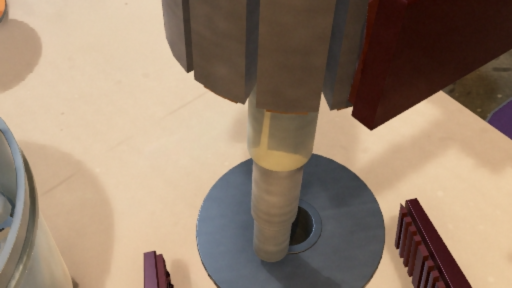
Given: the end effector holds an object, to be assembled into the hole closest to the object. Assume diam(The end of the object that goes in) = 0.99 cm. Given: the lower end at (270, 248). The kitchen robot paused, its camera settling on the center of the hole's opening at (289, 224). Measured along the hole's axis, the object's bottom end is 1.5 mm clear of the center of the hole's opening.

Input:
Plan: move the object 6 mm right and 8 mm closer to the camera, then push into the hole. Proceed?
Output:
No. That move goes the wrong way. Tilt the object's back end 4 degrees left and 3 degrees closer to the camera, pivoting on its lower end. Shift the object 6 mm right and 8 mm farther from the camera. Then guide it straight in.
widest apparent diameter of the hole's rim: 47 px
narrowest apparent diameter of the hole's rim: 41 px
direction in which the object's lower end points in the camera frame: [-0.03, 0.65, 0.76]
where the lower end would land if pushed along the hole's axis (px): (270, 250)
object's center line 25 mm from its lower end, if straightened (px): (268, 200)
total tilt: 5 degrees
